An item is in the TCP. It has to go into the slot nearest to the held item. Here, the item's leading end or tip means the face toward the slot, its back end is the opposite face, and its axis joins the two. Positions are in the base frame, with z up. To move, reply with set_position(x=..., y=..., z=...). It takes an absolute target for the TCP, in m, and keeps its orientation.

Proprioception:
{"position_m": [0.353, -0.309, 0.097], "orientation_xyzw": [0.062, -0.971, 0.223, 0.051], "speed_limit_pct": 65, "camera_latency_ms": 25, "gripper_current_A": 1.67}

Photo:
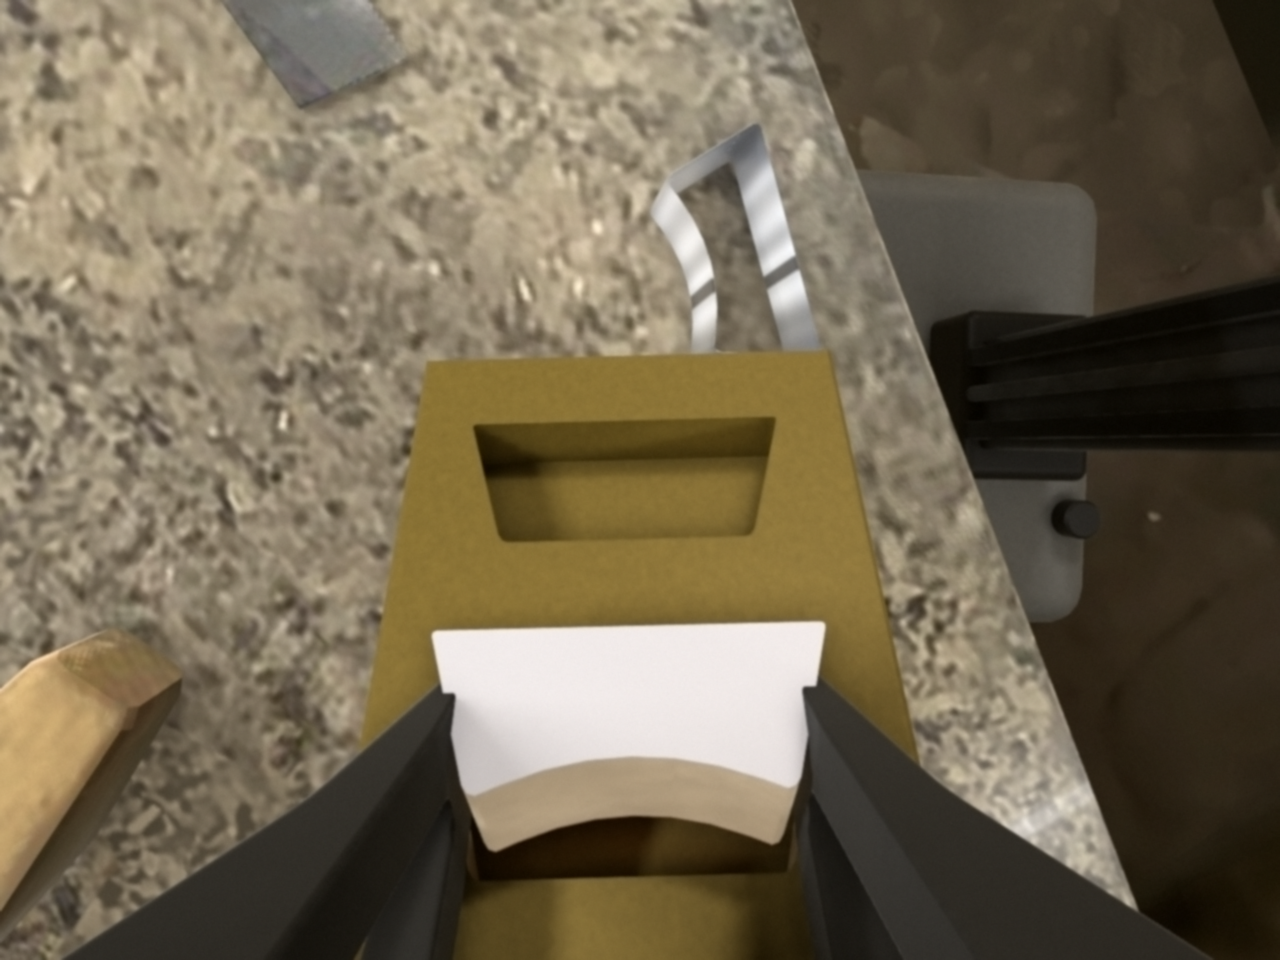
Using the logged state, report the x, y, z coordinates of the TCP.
[0.353, -0.309, 0.097]
